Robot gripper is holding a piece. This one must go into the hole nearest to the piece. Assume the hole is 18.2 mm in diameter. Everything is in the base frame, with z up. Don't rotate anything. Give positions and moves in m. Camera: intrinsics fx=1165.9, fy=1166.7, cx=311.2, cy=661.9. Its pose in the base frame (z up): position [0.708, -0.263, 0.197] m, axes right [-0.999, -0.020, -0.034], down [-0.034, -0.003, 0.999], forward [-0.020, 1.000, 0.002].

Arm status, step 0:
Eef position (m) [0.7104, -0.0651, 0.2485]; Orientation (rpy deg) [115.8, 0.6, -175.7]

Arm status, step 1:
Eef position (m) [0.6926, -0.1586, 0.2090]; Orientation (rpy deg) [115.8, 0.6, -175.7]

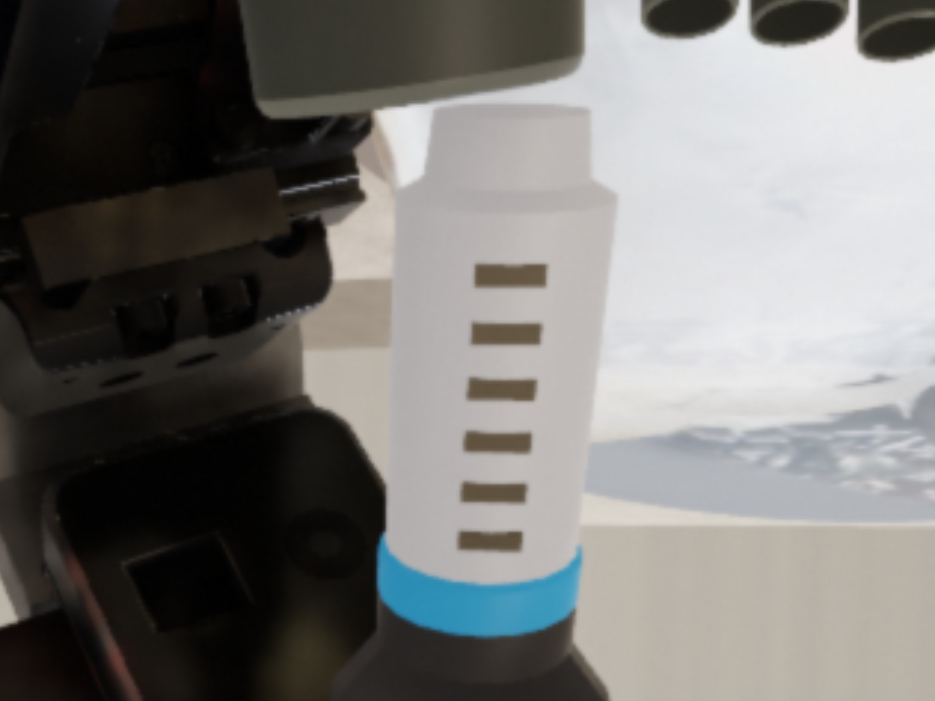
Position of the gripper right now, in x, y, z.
[0.6926, -0.1586, 0.2090]
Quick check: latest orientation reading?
[115.8, 0.6, -175.7]
